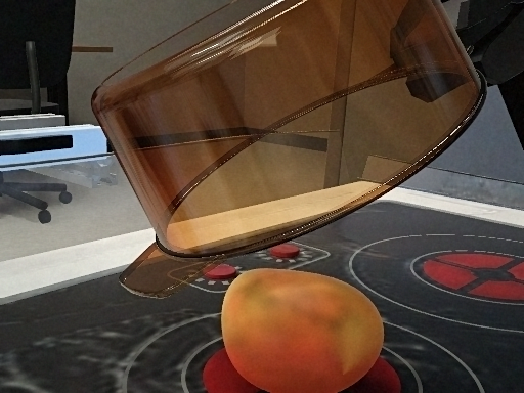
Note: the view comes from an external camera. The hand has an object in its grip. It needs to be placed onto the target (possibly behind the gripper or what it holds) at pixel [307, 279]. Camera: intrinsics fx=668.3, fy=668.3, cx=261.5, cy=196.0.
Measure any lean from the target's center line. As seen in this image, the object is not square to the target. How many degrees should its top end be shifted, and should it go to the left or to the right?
28 degrees, to the right
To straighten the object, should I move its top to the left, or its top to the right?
Top to the right
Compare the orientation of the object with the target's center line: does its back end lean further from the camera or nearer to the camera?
Nearer
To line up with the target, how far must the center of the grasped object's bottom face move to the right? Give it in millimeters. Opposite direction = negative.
0.2
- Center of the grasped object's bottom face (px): (312, 155)
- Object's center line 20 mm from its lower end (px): (274, 82)
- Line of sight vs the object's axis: 73 degrees
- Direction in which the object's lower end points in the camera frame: [0.46, 0.83, 0.31]
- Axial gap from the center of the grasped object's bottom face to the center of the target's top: 31.3 mm
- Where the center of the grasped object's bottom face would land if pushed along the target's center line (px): (306, 279)
